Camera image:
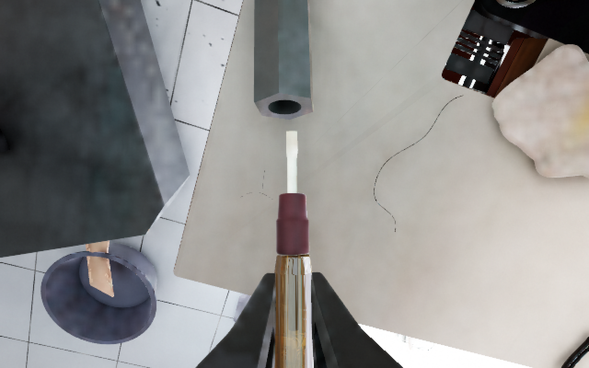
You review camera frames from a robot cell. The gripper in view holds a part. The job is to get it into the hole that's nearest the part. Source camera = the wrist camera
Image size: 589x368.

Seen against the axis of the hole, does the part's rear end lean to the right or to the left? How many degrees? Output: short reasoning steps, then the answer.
Leading end at [291, 131]
50 mm back along its center line: [293, 278]
If it were straight, that would be at [294, 279]
The difference has a component of 1.3 px to the left
At about 3.09 px/mm, that's 1.3 / 3.09 = 0.4 mm
Its rear end leans asin(0.4 / 50) = 0° that way
Answer: 0°

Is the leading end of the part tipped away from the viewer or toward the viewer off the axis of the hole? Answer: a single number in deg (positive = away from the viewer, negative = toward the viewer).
-5

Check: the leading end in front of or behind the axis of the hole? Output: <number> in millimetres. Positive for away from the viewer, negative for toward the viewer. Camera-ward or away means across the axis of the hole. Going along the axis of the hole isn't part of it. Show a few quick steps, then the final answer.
Leading end at [291, 131], hole at [284, 107]
Gap along the axis ≈ 10.5 mm
Pushed straight in, it lands at [291, 103]
Its miss has a component of 3.9 px toward the viewer
Scale that way ≈ 1.22 px/mm
Offset = 3.9 / 1.22 = 3.2 mm
Answer: -3.2
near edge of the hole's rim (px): [284, 99]
